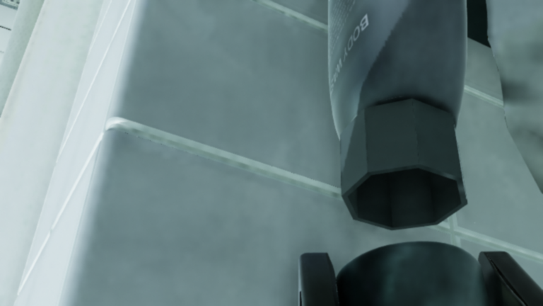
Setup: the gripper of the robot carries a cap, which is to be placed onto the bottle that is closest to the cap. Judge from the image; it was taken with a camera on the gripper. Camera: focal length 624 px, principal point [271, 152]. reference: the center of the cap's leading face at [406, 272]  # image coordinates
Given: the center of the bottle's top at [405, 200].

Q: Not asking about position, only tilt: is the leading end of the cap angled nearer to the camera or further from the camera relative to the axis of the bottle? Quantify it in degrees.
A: Further, 0.1 degrees
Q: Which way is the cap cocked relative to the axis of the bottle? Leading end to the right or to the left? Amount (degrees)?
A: Left, 3.3 degrees
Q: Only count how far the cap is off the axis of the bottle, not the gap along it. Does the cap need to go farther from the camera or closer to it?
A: Closer to the camera, by 10.2 mm.
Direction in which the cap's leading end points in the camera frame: [-0.01, -0.81, 0.59]
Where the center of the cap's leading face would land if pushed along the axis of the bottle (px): [401, 220]
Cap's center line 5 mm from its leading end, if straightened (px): [407, 291]
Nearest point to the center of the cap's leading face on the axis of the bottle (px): [410, 254]
